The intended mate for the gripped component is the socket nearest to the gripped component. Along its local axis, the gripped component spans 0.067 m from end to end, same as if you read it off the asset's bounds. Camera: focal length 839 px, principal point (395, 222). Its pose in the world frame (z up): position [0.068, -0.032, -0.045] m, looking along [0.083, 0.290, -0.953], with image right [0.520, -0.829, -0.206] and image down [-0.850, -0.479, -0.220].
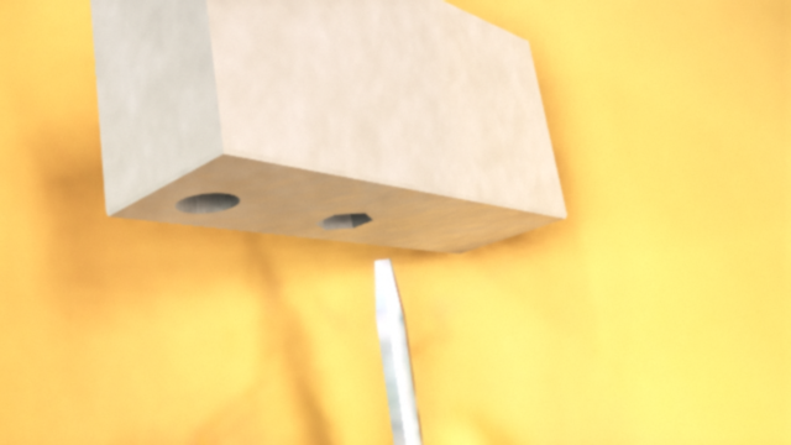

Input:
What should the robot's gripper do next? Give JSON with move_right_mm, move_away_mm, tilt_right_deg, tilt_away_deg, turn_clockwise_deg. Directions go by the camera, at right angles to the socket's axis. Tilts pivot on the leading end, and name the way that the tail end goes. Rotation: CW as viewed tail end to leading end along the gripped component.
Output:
{"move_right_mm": -4.5, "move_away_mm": -2.1, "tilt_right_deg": 1, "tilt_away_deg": -12, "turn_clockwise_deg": 0}
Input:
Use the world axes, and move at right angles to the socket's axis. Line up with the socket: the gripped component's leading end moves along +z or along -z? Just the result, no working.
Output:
+z
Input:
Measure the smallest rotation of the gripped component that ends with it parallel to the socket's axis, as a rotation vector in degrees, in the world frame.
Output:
[-8, 9, 3]
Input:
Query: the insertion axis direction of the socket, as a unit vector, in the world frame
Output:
[0.75, 0.66, 0.00]
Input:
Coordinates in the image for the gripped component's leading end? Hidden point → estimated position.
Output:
(382, 259)
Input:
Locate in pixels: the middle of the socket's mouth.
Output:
(344, 221)
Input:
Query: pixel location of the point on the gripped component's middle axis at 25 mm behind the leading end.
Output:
(408, 436)
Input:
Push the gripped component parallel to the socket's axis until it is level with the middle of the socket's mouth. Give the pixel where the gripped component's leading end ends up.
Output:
(376, 220)
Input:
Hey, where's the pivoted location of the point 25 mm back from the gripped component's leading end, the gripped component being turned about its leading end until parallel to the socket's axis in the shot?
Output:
(411, 439)
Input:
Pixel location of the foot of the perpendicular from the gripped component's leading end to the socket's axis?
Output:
(350, 261)
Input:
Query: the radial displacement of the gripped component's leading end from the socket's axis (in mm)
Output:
5 mm
